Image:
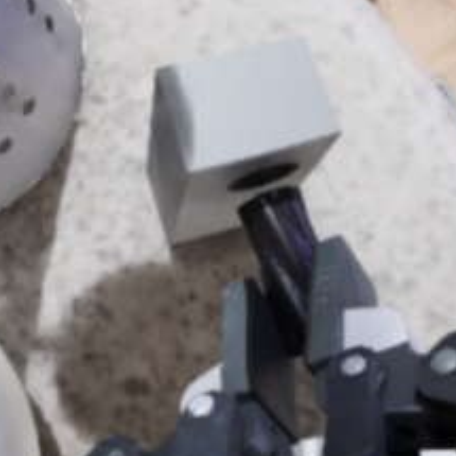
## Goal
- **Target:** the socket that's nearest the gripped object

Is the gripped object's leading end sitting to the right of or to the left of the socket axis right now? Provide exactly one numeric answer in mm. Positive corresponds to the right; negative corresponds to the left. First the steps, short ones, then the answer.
Leading end at [267, 196], socket at [263, 177]
Gap along the axis ≈ 4.3 mm
Pushed straight in, it lands at [261, 180]
Its miss has a component of 2.3 px to the left
Scale that way ≈ 4.07 px/mm
Offset = 2.3 / 4.07 = 0.6 mm
=> -0.6
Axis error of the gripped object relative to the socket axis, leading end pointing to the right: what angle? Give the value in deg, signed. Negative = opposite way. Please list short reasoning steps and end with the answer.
Leading end at [267, 196]
20 mm back along its center line: [293, 271]
If it were straight, that would be at [294, 271]
The difference has a component of 0.2 px to the left
At about 4.21 px/mm, that's 0.2 / 4.21 = 0.0 mm
Its back end leans asin(0.0 / 20) = 0° that way
=> 0
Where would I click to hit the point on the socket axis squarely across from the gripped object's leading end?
[269, 193]
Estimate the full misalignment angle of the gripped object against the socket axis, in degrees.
0°
